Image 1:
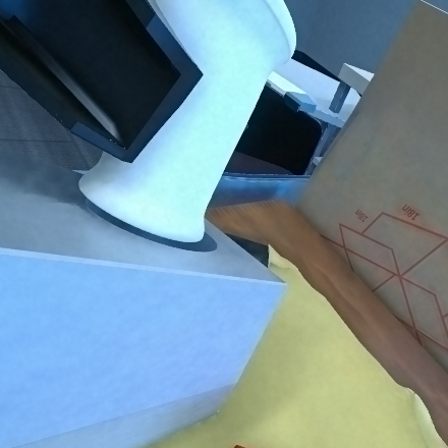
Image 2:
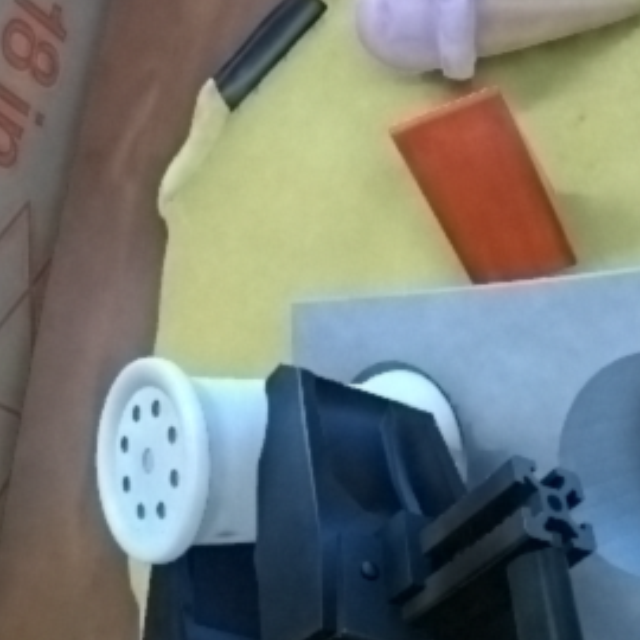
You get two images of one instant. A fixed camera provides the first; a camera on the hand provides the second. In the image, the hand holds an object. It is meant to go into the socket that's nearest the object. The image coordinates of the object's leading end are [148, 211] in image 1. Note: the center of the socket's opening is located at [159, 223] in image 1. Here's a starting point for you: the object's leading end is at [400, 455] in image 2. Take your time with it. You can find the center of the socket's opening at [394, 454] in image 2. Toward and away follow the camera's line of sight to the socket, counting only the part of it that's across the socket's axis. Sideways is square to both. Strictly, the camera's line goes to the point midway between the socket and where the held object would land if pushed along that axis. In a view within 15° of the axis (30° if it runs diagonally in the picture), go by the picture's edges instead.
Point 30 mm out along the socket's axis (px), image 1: [195, 108]
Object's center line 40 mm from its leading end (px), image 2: [197, 461]
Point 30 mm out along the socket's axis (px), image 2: [257, 474]
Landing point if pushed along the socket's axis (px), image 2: [409, 453]
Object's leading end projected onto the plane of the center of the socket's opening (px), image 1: [146, 220]
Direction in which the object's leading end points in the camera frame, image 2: [0.79, 0.21, 0.57]

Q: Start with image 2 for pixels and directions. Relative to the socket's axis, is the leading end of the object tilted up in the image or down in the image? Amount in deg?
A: Down, 5°
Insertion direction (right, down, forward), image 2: [0.76, 0.14, 0.63]
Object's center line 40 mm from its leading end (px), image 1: [214, 44]
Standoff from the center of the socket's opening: 2.4 mm

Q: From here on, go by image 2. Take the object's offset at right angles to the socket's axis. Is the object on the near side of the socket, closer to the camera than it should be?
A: Yes

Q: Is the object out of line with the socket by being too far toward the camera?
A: Yes

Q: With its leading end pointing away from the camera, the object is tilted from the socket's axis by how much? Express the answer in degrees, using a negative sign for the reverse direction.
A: -2

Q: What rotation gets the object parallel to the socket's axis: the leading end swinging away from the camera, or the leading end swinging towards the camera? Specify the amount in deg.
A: Away, 2°
